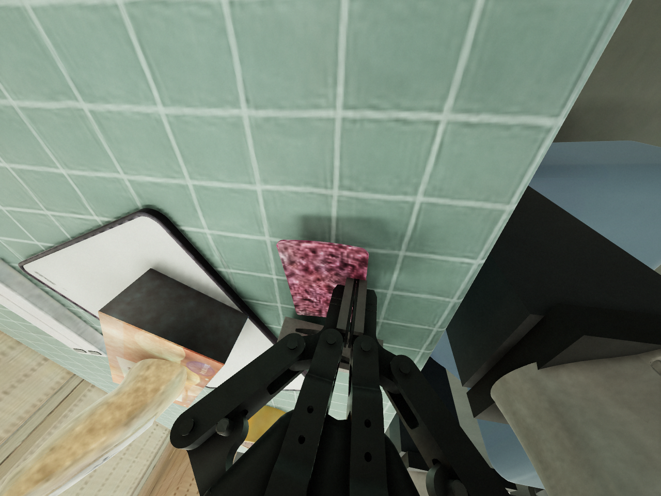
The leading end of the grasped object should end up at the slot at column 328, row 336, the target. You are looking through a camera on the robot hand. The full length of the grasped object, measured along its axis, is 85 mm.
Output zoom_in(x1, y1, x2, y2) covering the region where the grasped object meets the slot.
zoom_in(250, 200, 410, 360)
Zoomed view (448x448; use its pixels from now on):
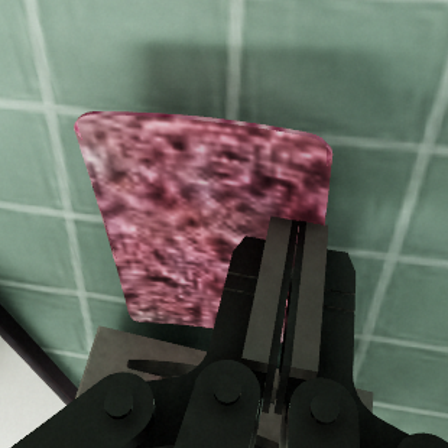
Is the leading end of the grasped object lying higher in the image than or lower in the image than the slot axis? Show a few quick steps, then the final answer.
Leading end at [219, 331], slot at [220, 380]
Gap along the axis ≈ 6.0 mm
Pushed straight in, it lands at [217, 335]
Its miss has a component of 44.6 px toward the top of the picture
Scale that way ≈ 3.42 px/mm
Offset = 44.6 / 3.42 = 13.0 mm
So: higher
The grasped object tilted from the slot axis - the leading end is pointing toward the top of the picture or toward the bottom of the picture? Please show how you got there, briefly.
Leading end at [219, 331]
50 mm back along its center line: [209, 228]
If it were straight, that would be at [242, 278]
The difference has a component of 51.9 px toward the top of the picture
At about 3.99 px/mm, that's 51.9 / 3.99 = 13.0 mm
Its back end leans asin(13.0 / 50) = 15° that way, so its leading end points toward the bottom of the picture
So: down
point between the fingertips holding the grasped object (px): [292, 266]
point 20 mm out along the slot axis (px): [228, 367]
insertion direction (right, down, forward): [-0.11, 0.52, 0.85]
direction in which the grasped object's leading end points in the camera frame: [0.04, 0.73, 0.69]
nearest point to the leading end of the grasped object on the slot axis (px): [222, 376]
